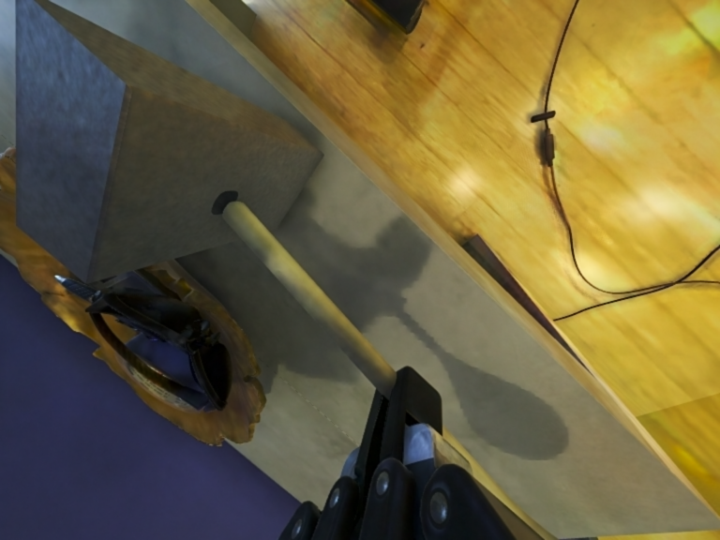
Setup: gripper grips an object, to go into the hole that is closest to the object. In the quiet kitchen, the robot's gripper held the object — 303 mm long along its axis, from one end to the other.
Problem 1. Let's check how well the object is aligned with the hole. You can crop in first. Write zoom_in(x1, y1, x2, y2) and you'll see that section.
zoom_in(190, 160, 290, 260)
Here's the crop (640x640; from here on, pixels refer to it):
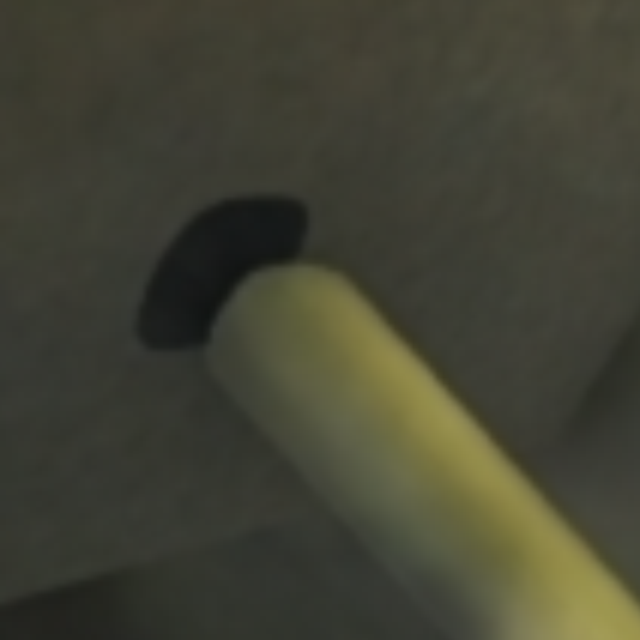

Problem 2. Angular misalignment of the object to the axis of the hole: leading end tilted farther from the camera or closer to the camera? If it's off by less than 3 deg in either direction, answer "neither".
farther

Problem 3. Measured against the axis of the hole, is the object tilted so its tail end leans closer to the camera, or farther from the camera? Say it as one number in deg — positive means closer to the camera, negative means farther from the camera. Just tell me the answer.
5.8

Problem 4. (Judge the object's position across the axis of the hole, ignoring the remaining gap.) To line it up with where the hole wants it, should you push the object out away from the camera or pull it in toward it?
Pull in

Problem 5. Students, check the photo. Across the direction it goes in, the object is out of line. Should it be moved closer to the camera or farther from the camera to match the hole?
Closer

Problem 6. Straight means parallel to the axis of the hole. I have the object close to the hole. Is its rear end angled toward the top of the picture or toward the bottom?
Bottom

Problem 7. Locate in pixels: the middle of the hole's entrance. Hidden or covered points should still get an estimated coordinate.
(225, 274)

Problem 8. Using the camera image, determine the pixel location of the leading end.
(268, 314)

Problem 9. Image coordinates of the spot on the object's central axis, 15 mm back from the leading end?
(406, 465)

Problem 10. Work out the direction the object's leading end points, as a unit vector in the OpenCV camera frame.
[-0.68, -0.73, 0.06]

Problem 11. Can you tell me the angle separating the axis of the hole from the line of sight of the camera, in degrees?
60.5

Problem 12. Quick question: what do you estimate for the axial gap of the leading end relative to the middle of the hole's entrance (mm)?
3

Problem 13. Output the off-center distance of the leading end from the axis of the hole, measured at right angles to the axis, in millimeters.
2
